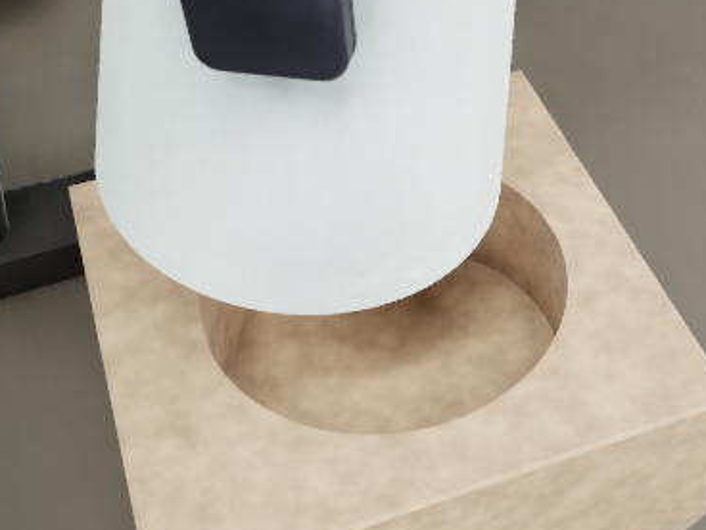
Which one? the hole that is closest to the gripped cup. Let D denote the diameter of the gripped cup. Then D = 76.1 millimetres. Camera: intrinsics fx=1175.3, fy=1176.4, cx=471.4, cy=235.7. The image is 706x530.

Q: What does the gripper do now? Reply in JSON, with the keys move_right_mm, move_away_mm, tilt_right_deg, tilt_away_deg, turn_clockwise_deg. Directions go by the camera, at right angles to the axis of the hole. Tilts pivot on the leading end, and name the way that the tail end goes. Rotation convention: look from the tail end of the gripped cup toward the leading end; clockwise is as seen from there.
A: {"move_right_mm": 12.6, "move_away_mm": 1.5, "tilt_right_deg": -10, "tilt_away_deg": 3, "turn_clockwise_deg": 0}
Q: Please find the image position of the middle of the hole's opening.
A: [384, 280]
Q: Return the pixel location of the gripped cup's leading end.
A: [303, 158]
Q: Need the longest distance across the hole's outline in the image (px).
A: 369
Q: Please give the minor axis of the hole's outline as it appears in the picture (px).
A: 277
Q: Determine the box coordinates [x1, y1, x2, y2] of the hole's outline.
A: [199, 155, 567, 433]
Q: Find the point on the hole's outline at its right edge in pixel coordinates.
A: [563, 253]
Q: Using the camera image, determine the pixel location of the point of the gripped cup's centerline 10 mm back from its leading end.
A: [306, 119]
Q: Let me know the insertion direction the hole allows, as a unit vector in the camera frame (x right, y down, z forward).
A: [0.02, 0.69, 0.73]
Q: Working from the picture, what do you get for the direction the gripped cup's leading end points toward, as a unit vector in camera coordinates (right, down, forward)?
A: [-0.15, 0.66, 0.73]
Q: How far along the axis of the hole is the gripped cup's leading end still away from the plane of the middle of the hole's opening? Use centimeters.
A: 4.0 cm
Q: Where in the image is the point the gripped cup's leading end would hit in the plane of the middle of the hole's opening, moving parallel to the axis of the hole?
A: [327, 293]
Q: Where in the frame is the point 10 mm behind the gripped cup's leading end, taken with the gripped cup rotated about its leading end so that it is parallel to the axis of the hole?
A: [296, 118]
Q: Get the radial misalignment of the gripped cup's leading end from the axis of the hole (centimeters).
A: 1.3
